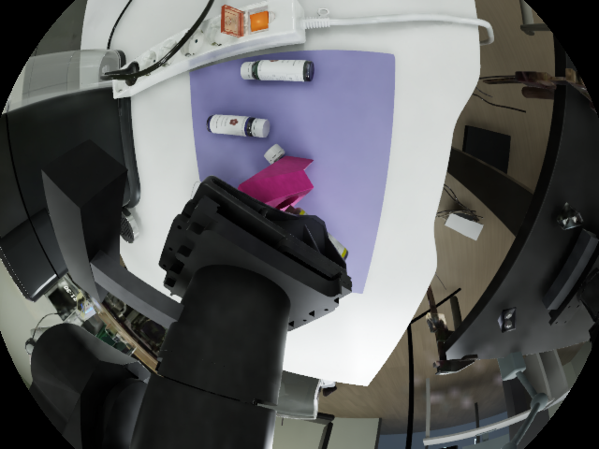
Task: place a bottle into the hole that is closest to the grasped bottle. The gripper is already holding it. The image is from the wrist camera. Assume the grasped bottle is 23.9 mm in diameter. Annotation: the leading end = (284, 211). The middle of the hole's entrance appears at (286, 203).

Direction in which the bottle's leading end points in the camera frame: [-0.75, -0.66, -0.11]
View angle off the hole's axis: 77°
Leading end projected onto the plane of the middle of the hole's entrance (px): (280, 204)
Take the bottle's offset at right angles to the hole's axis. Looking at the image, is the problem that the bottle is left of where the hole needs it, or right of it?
It's left of it.
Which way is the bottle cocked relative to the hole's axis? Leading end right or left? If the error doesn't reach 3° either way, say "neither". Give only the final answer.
Left
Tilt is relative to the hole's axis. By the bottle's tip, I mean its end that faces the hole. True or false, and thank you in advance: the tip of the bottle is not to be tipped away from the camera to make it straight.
False
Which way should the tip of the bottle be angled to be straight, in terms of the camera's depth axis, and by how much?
Away from the camera, 13°
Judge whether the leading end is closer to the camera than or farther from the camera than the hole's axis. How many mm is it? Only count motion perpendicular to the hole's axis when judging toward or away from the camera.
Unclear from this view: probably between 21.0 mm closer and 3.0 mm closer. I'd look again from closer, or from another side.
